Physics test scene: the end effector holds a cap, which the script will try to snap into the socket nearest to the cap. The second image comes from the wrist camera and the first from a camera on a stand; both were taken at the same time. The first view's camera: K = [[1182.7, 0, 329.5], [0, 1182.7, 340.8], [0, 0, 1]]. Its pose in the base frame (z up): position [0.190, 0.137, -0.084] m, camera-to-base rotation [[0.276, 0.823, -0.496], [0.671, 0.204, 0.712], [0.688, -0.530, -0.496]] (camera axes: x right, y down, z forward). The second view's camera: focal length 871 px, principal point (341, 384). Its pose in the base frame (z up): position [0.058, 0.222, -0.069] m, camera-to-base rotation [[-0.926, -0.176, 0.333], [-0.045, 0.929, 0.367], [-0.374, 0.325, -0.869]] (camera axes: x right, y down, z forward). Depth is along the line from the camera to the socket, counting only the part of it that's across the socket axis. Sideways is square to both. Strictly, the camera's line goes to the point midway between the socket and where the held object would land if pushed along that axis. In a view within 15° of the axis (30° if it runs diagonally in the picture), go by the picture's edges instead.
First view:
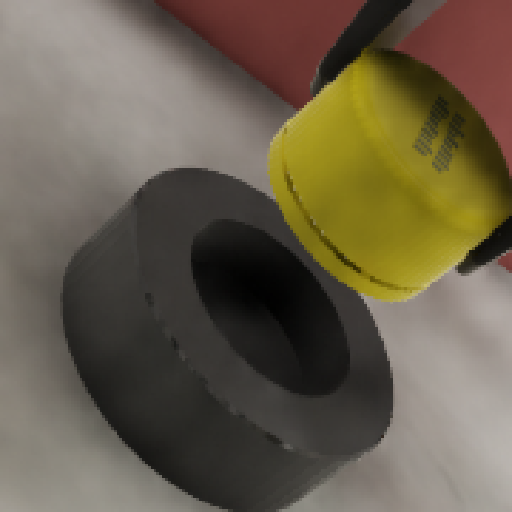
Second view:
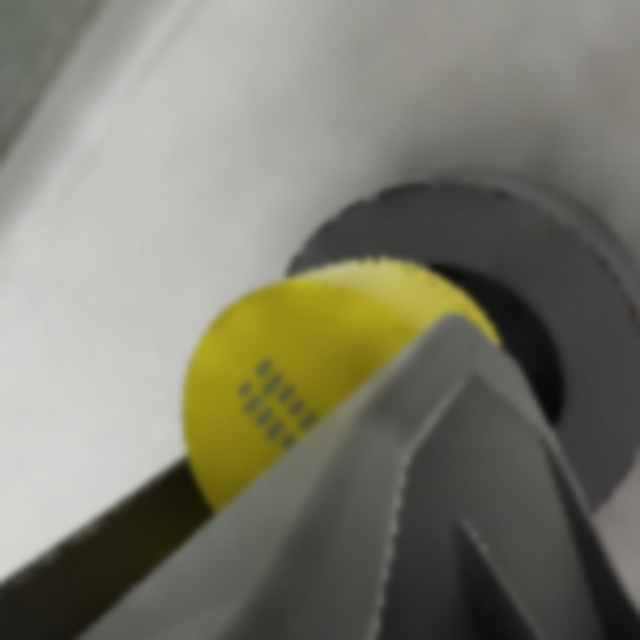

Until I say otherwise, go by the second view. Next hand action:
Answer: Tilt the cap's tail end 4 deg to the right and 5 deg toward the bottom of the picture, pivoting on its leading end. Shift the cap 7 mm toward the bottom of the picture. Then slide it straight in.
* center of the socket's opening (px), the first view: (273, 305)
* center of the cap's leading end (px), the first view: (351, 210)
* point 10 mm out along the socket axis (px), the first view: (315, 271)
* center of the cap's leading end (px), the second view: (382, 394)
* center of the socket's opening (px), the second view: (441, 383)
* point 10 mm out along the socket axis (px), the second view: (421, 407)
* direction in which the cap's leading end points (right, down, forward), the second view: [0.44, -0.22, 0.87]
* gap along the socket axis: 25 mm
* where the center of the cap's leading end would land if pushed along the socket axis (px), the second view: (439, 336)
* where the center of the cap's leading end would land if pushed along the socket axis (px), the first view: (244, 300)
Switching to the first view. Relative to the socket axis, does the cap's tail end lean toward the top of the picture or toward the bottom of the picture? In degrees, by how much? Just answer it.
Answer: 0 deg
